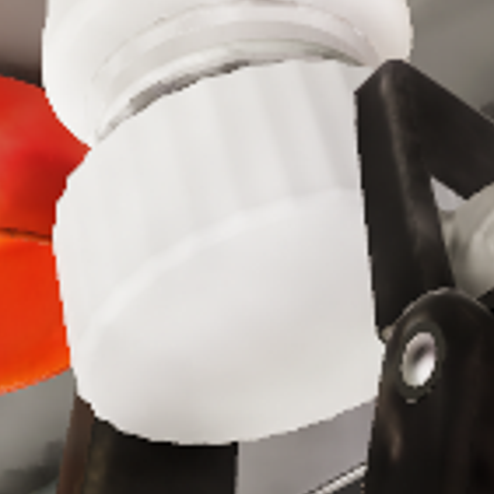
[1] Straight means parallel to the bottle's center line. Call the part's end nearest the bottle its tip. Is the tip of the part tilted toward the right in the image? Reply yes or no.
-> no
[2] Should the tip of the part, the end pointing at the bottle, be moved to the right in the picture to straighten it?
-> Yes
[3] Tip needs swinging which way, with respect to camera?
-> Toward the camera.
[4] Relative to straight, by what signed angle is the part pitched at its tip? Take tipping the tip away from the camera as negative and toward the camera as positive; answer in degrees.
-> -5°
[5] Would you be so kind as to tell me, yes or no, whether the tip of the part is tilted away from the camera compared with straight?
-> Yes
